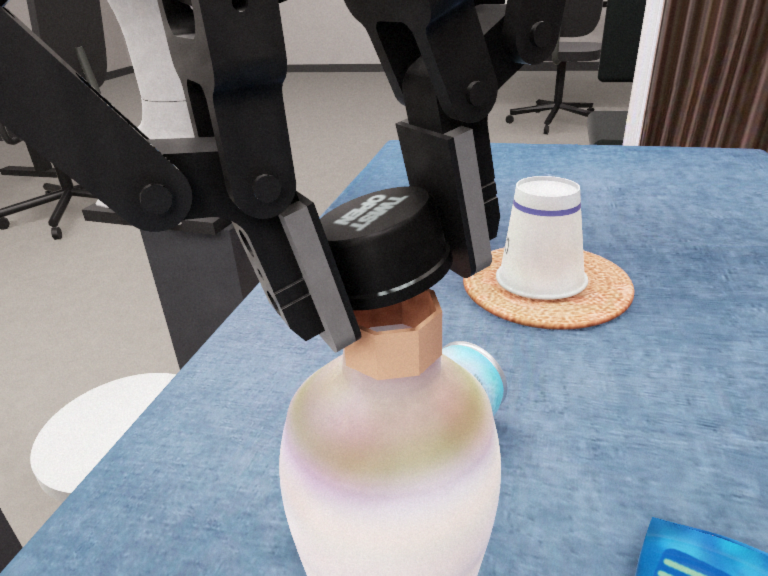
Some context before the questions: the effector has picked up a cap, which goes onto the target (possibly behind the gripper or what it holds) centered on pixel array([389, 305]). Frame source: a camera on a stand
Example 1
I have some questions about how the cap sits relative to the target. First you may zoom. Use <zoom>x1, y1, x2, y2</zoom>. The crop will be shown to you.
<zoom>280, 180, 480, 380</zoom>
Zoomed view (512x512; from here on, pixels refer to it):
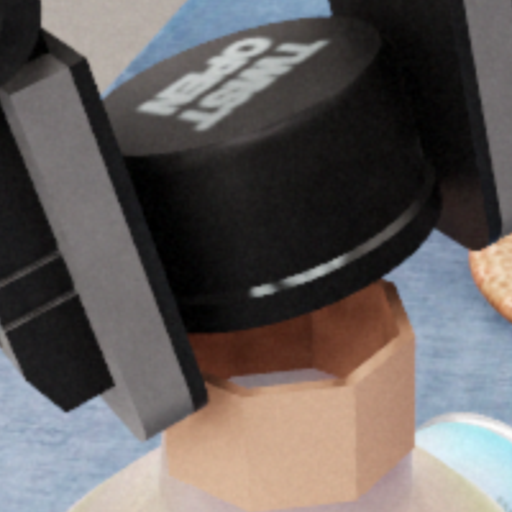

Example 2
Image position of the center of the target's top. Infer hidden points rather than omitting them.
(281, 321)

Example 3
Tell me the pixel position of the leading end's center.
(279, 240)

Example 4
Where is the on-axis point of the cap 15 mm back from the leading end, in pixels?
(231, 102)

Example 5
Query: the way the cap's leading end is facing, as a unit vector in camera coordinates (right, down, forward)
[0.30, 0.85, 0.44]

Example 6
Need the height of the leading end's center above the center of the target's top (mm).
9.3 mm

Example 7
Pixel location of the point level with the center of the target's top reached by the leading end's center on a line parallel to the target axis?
(283, 321)

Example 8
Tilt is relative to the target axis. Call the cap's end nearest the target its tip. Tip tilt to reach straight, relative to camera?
3° away from the camera.

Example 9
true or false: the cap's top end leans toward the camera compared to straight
false

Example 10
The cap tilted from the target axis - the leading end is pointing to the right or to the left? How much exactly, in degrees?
right, 15°
